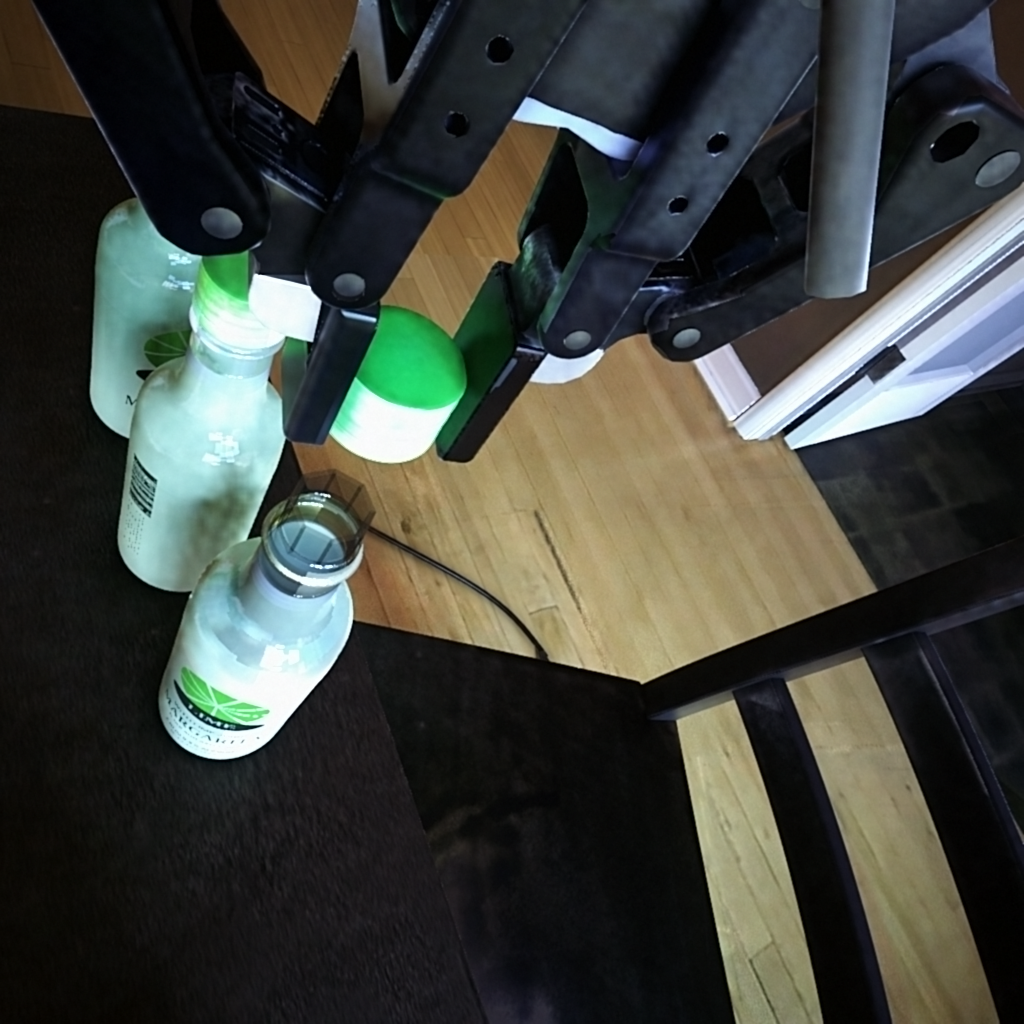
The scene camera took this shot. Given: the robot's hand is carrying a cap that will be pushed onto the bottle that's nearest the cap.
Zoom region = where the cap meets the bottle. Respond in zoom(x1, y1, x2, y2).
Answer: zoom(220, 350, 520, 650)
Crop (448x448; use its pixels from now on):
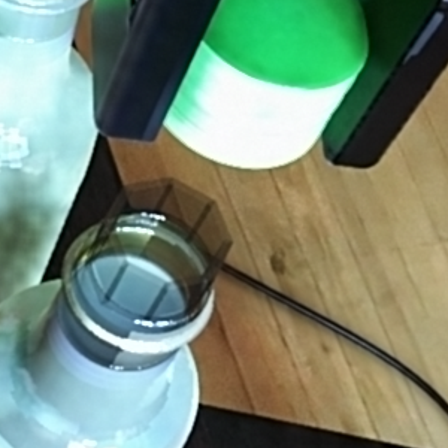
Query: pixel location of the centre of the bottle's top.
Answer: (169, 231)
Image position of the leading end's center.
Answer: (235, 90)
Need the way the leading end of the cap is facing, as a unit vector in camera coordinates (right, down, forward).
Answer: [-0.45, 0.49, 0.75]
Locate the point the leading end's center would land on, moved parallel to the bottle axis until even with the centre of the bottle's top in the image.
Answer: (171, 206)
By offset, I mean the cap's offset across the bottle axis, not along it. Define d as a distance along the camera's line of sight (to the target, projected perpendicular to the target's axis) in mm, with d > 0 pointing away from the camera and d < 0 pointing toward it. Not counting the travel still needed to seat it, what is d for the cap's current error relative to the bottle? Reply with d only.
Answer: 4.5
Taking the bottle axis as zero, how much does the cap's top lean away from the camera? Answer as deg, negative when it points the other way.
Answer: 1
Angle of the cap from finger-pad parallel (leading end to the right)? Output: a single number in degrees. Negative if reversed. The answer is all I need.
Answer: -1
